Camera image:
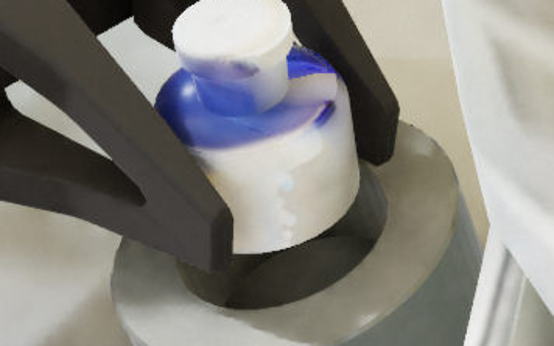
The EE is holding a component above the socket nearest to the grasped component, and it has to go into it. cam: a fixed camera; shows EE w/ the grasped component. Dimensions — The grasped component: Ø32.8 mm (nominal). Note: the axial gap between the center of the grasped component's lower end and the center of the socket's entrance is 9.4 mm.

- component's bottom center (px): [262, 187]
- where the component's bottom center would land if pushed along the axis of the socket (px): [280, 227]
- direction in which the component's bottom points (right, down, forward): [0.15, 0.77, 0.61]
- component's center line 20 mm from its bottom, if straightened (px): [222, 96]
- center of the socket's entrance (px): [280, 228]
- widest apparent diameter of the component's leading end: 195 px
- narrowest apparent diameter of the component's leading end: 123 px
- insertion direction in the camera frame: [0.31, 0.74, 0.60]
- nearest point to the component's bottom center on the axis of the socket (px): [262, 188]
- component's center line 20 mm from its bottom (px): [242, 92]
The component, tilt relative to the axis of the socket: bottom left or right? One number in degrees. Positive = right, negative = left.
-9
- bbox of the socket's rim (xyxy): [175, 154, 387, 309]
